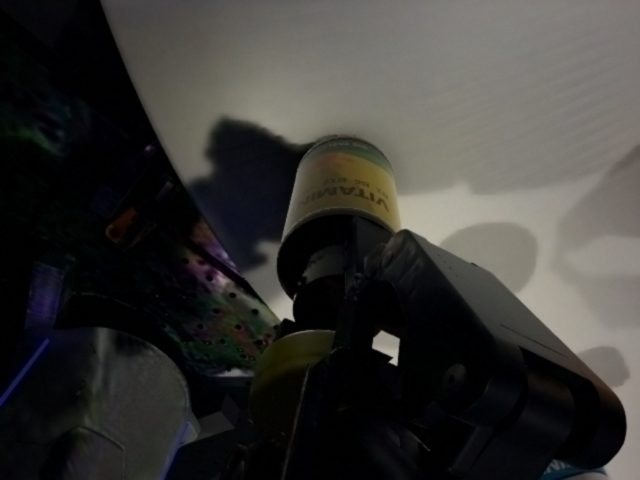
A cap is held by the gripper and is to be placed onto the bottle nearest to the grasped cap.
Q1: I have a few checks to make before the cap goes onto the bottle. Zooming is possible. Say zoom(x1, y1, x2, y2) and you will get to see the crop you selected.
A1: zoom(160, 200, 430, 470)
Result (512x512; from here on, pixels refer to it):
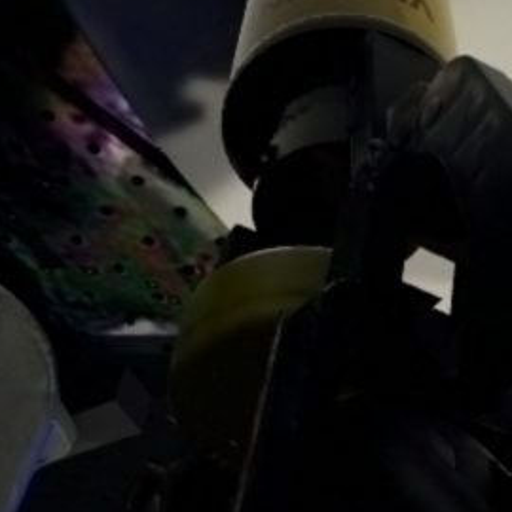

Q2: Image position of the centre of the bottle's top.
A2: (341, 213)

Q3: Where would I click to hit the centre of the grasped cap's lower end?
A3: (305, 337)

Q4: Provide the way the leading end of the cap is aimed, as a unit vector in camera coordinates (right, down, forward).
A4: [0.04, -0.54, 0.84]

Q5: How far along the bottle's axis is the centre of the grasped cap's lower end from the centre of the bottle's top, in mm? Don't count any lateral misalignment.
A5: 24.8 mm

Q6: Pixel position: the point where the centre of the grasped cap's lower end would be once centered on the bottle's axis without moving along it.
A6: (337, 318)

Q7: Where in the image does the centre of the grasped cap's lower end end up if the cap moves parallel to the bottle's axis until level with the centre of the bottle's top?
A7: (312, 232)

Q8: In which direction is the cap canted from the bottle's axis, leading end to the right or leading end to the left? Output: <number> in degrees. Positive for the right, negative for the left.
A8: -1

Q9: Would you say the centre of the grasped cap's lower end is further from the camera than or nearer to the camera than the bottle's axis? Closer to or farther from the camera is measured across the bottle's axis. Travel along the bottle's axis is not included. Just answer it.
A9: further

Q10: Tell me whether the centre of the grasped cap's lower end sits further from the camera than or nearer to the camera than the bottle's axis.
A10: further
